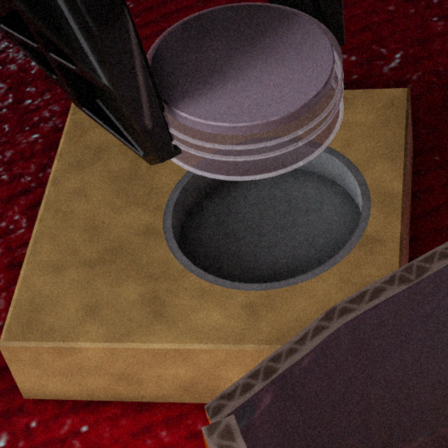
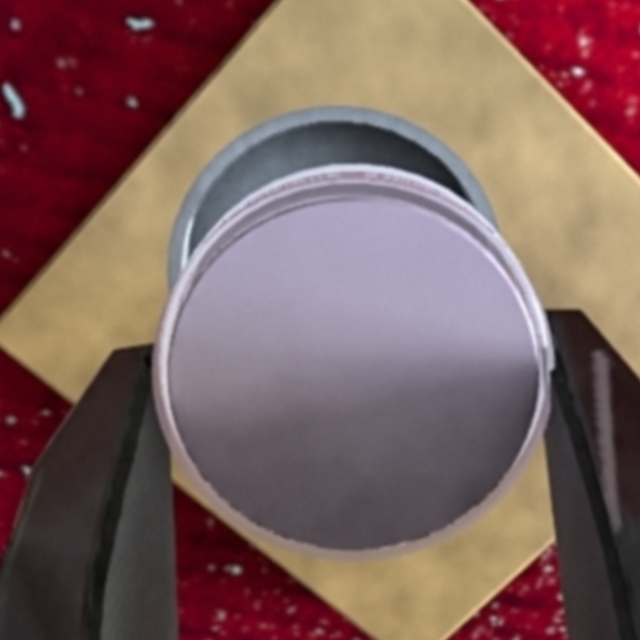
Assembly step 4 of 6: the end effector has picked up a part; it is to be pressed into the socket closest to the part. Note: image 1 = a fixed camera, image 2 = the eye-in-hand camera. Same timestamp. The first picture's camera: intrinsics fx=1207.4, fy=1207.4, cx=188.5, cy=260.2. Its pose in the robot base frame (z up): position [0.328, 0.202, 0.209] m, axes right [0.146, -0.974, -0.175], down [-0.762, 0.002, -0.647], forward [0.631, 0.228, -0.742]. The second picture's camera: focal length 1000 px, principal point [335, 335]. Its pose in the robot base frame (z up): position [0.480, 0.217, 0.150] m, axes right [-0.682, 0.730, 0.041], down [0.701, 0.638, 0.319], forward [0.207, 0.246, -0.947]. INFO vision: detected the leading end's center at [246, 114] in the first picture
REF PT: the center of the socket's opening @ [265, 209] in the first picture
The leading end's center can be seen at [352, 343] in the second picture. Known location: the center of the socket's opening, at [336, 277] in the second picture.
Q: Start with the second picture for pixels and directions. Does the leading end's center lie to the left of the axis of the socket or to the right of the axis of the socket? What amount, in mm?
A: 0.6 mm right
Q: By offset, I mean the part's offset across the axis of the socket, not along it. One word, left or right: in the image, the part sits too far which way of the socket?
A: right
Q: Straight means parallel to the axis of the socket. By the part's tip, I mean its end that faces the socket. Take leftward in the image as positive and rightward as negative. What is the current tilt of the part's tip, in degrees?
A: -3°
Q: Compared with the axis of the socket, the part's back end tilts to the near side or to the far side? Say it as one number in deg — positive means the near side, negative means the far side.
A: 3
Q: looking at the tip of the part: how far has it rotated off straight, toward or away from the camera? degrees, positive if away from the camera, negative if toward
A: +3°
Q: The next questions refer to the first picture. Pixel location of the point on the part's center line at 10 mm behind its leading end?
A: [242, 75]
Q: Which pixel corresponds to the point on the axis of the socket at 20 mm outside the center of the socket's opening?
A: [252, 142]
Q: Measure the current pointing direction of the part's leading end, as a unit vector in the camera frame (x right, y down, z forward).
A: [0.10, 0.65, 0.75]
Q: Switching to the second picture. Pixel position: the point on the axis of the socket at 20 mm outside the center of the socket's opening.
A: [343, 323]
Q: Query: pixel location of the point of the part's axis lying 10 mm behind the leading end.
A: [352, 372]
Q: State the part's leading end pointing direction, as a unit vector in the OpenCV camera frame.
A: [0.02, -0.28, 0.96]
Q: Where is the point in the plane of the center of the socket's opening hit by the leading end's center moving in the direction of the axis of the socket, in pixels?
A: [340, 273]
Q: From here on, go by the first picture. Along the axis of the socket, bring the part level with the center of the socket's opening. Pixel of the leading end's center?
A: [264, 211]
